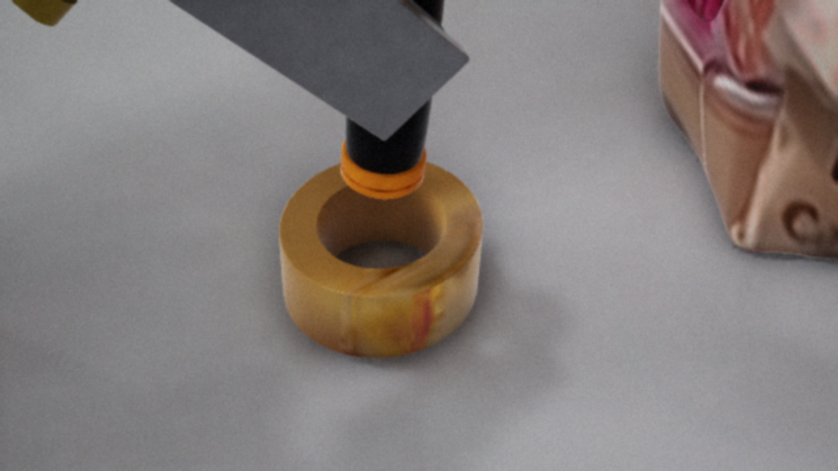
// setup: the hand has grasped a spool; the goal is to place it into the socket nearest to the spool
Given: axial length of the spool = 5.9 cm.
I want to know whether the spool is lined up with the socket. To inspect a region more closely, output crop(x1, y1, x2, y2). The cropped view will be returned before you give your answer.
crop(220, 90, 440, 310)
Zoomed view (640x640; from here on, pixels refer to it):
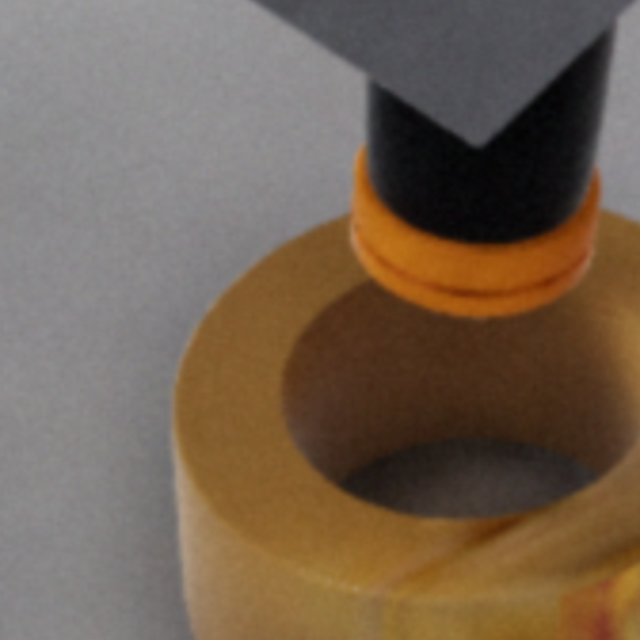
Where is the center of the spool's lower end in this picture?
[471, 238]
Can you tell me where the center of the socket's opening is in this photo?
[469, 383]
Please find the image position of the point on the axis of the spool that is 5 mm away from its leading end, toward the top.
[477, 185]
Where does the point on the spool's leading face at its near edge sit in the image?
[472, 321]
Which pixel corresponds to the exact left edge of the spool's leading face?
[349, 231]
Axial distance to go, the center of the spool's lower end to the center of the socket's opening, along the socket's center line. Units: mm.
14.1 mm
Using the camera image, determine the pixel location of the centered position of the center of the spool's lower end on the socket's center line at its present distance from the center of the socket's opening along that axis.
[468, 245]
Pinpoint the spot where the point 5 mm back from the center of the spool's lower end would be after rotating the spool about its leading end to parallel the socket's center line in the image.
[471, 186]
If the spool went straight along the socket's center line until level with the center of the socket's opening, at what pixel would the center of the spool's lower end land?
[472, 376]
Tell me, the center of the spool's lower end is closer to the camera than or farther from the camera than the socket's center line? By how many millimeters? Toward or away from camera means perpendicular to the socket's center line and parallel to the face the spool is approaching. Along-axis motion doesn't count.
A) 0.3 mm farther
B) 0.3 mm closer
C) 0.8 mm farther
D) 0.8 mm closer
C
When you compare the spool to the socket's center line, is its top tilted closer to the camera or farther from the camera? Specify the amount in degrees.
farther, 1 degree
